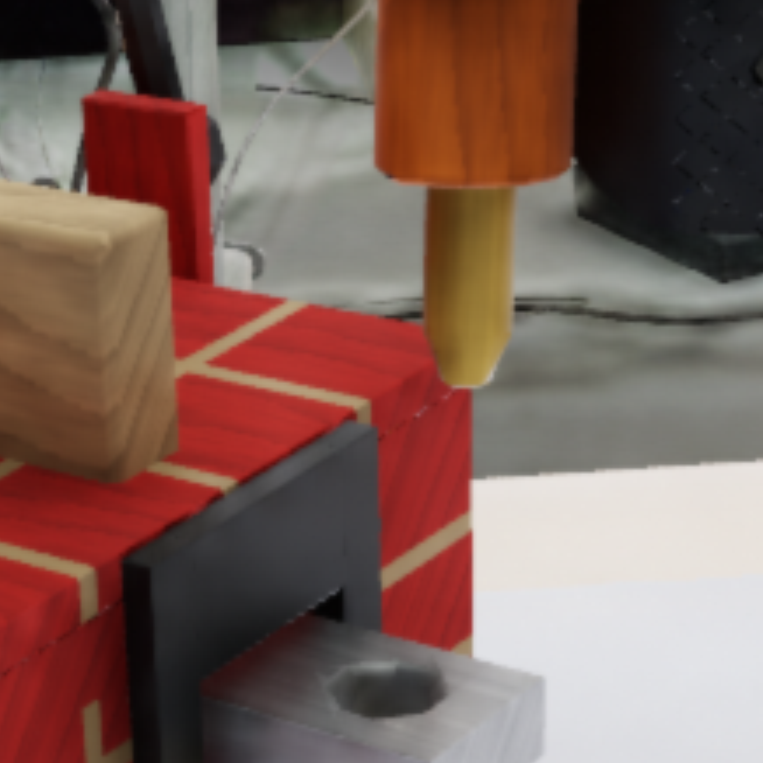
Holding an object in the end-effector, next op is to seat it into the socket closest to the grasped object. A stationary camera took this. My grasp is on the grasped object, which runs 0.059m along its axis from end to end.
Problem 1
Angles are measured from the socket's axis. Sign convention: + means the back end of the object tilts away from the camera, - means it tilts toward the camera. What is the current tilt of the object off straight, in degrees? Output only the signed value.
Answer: +13
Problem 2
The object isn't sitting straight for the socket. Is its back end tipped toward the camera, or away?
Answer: Away
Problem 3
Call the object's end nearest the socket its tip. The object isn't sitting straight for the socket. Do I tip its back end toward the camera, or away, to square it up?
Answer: Toward
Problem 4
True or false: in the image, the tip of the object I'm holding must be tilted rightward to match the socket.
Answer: True
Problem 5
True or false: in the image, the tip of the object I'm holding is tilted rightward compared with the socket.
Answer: False
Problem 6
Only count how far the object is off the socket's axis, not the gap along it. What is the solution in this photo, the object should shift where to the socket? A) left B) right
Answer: A
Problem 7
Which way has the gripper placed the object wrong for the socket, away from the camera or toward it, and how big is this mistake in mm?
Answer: Away from the camera, 5.0 mm.
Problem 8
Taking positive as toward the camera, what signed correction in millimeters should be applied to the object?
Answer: +5.0 mm
